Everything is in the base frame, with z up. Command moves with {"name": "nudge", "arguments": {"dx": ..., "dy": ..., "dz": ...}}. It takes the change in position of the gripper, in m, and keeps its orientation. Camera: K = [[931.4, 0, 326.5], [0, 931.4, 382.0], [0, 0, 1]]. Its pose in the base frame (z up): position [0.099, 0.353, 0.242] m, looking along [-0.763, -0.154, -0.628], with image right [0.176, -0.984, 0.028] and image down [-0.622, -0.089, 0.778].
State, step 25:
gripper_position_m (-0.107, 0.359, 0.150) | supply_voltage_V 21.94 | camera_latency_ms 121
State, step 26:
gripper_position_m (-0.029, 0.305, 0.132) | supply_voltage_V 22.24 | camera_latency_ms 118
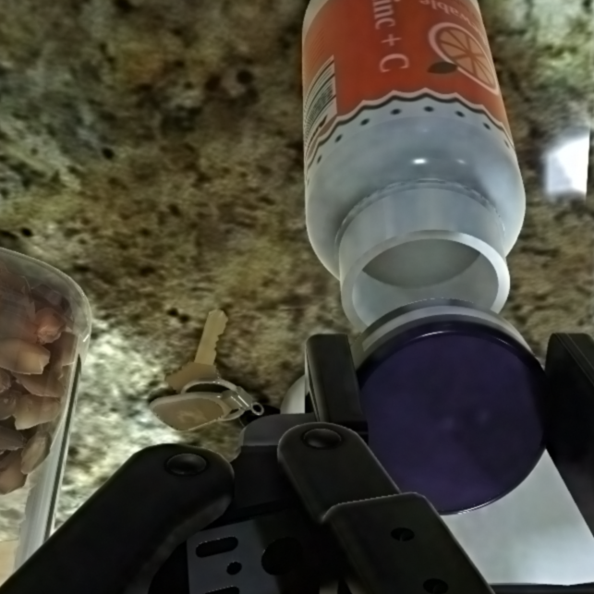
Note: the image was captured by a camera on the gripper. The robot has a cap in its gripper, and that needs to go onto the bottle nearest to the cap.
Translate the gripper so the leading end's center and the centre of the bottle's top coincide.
{"name": "nudge", "arguments": {"dx": 0.002, "dy": 0.000, "dz": -0.026}}
